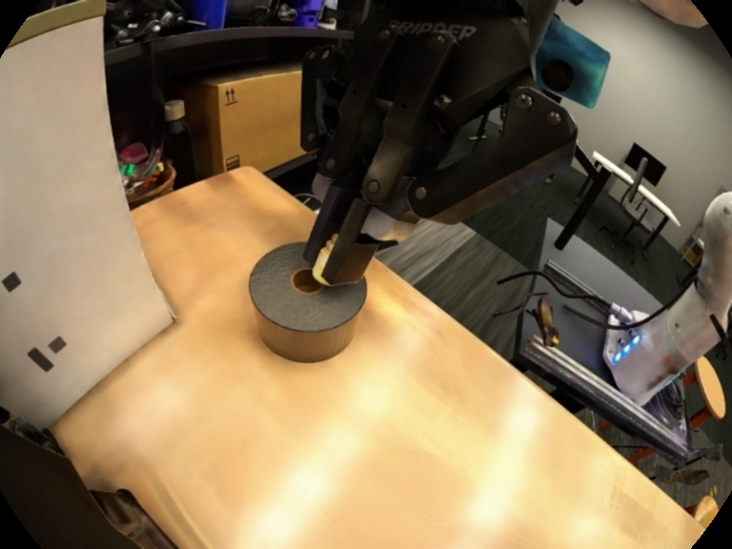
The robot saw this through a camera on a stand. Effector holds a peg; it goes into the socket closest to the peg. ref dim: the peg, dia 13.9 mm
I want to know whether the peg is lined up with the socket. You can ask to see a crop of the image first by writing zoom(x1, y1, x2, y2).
zoom(280, 220, 390, 330)
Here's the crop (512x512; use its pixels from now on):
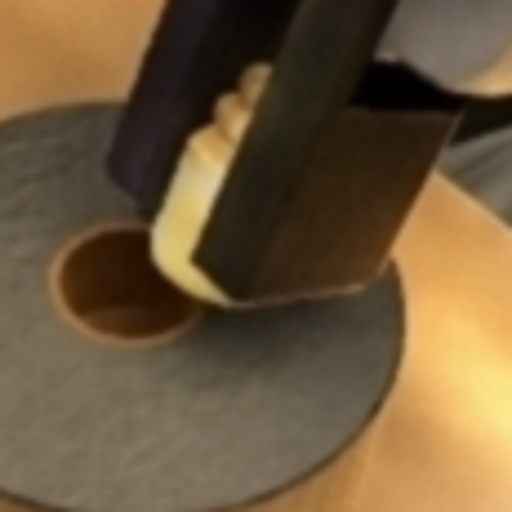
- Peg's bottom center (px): (213, 270)
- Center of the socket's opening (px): (131, 281)
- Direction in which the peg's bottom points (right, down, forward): [-0.39, 0.82, 0.41]
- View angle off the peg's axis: 62°
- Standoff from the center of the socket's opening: 4.9 mm
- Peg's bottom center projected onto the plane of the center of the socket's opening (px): (209, 302)

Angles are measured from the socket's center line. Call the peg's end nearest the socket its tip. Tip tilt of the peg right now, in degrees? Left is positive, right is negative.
+14°

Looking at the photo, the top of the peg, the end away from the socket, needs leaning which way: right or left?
left

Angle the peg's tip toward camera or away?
away

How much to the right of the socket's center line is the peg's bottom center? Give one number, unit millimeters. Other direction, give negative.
8.0

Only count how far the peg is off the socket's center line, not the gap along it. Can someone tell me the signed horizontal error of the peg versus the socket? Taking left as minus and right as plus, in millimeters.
+8.0 mm

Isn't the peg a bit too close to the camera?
Yes

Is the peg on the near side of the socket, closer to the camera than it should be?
Yes
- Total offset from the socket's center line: 8.2 mm
